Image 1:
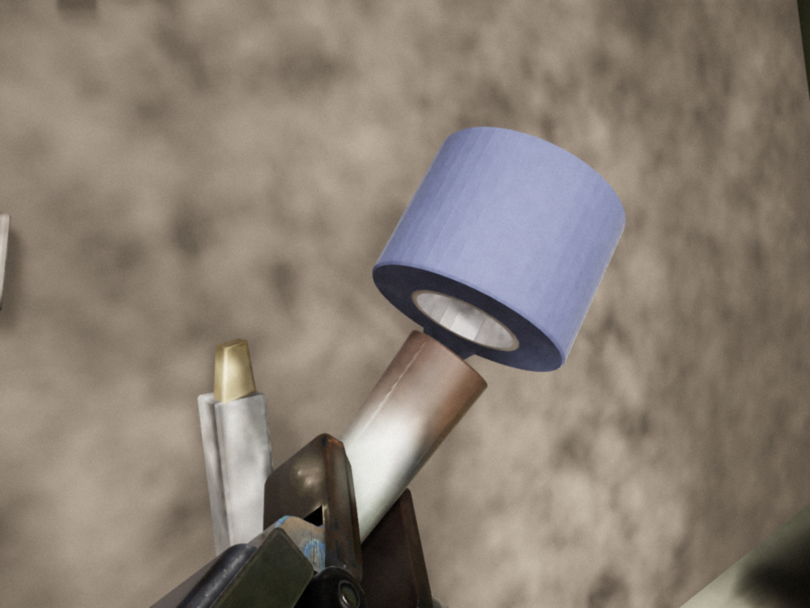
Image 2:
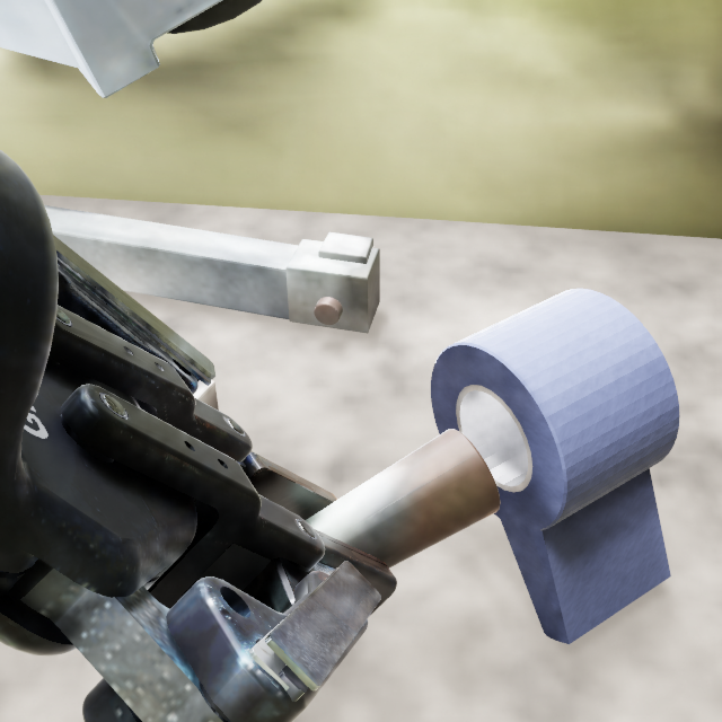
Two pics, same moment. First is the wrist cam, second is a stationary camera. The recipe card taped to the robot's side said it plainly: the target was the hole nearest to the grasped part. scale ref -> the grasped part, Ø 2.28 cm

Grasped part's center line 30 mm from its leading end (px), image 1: (374, 458)
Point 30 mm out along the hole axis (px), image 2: (394, 491)
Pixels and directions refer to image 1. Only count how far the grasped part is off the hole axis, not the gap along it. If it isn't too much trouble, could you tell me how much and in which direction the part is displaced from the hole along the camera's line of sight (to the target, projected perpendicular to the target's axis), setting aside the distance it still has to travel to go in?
4.3 mm away from the camera
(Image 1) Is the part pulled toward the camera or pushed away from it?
pushed
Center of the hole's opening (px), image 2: (492, 438)
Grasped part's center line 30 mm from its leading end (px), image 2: (368, 531)
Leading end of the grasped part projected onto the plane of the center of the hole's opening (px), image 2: (500, 455)
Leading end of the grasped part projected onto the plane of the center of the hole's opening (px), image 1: (465, 327)
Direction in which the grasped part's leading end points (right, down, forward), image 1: [0.60, -0.78, 0.15]
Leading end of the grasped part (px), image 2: (473, 469)
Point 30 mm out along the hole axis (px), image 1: (407, 434)
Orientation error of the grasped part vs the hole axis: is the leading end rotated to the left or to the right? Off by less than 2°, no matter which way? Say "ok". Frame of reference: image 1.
Right
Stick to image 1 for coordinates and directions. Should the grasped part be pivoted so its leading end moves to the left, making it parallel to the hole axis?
Yes
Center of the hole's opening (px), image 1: (464, 321)
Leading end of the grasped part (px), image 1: (450, 357)
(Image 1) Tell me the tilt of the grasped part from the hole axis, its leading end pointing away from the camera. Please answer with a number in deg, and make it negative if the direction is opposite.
-6
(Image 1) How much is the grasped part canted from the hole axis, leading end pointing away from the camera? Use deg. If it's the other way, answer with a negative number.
-6
